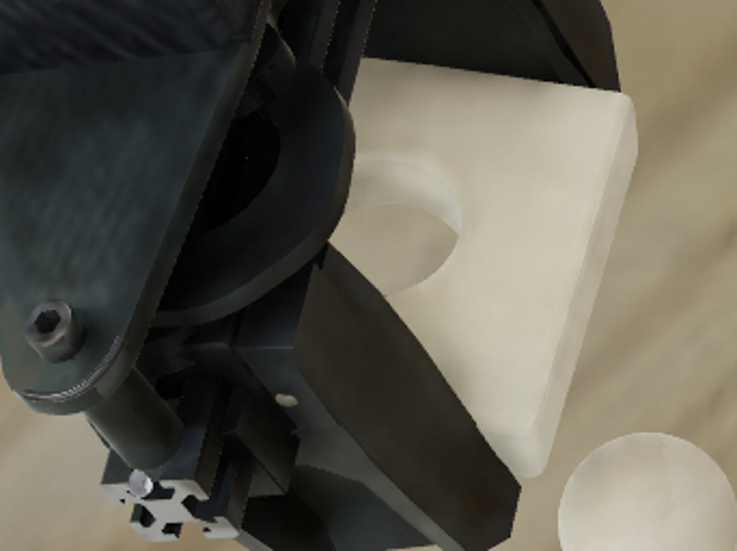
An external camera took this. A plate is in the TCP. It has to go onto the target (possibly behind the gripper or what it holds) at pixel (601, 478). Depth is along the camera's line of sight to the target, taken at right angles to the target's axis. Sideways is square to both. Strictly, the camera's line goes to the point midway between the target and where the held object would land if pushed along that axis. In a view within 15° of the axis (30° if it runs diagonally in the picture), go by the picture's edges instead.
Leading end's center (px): [384, 280]
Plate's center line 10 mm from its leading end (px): [373, 226]
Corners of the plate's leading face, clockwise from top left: [229, 85], [641, 147], [548, 487], [118, 416]
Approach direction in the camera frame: [0.55, 0.53, 0.65]
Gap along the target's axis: 36.3 mm
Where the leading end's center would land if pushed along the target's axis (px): [570, 457]

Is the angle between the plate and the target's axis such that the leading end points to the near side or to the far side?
Far side

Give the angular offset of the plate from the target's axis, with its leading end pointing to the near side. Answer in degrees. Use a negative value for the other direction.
-22

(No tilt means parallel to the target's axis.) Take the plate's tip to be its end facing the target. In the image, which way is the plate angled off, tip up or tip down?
Tip down

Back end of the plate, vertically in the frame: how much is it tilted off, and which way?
19°, up

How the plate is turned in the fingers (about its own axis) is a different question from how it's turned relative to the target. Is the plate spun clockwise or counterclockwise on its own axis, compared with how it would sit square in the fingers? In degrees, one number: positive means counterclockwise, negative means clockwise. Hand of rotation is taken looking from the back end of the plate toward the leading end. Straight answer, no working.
-3

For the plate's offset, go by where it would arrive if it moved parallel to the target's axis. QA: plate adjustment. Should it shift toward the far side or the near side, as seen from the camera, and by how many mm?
Near side, 6.1 mm

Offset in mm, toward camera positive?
-6.1 mm

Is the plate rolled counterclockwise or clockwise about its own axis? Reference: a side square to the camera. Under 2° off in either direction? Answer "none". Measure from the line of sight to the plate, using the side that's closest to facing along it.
Clockwise
